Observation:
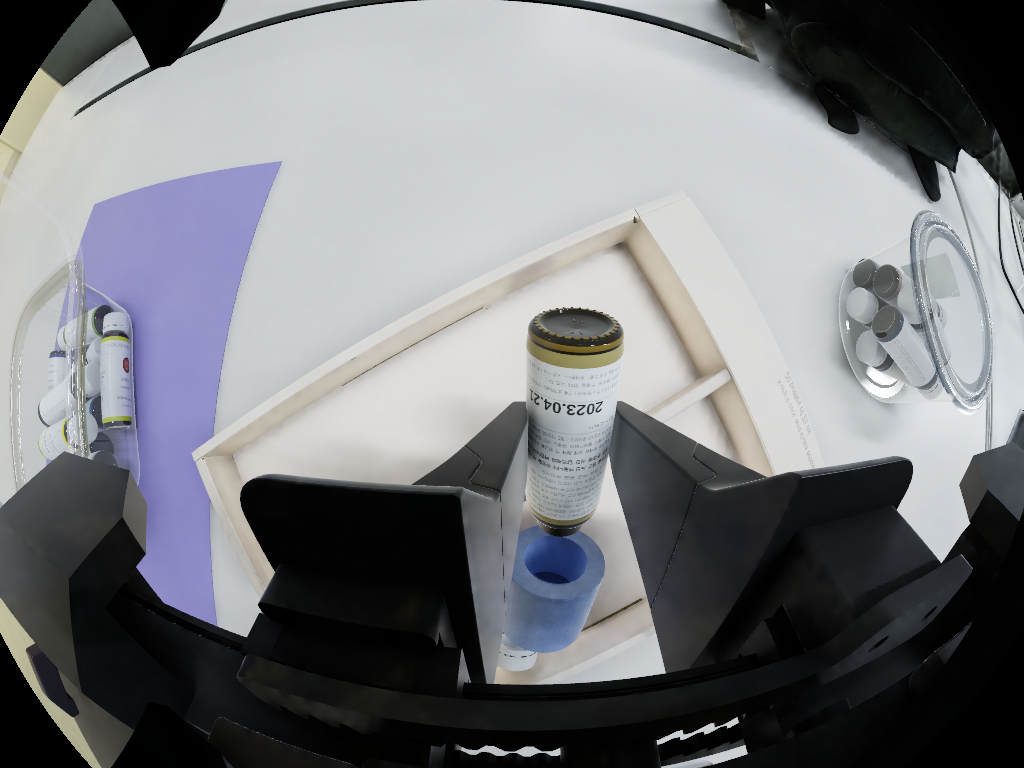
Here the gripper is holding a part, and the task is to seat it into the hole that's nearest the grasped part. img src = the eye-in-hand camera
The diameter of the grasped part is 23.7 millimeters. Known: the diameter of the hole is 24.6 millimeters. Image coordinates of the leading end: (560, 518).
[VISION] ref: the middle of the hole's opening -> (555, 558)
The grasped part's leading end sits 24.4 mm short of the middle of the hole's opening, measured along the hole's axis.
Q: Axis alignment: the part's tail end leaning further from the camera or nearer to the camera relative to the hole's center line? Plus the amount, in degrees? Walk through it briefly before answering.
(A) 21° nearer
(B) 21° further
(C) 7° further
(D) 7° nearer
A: If it were straight, the part would be seen about 47° from end-on
It's seen about 40° from end-on
Its tail end leans 47 - 40 = 7° nearer to the camera, so its leading end points further from the camera
Answer: D

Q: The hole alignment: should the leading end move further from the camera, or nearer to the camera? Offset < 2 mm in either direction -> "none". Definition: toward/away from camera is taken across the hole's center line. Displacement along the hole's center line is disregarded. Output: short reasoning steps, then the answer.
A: Leading end at (560, 518), hole at (555, 558)
Gap along the axis ≈ 24.4 mm
Pushed straight in, it lands at (550, 562)
Its miss has a component of 5.2 px nearer to the camera
Scale that way ≈ 1.95 px/mm
Offset = 5.2 / 1.95 = 2.7 mm
Answer: Further
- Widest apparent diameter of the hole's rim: 64 px
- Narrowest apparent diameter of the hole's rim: 47 px
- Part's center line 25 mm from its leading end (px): (565, 464)
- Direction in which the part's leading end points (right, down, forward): [0.02, 0.86, 0.52]
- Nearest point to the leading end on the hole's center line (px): (566, 513)
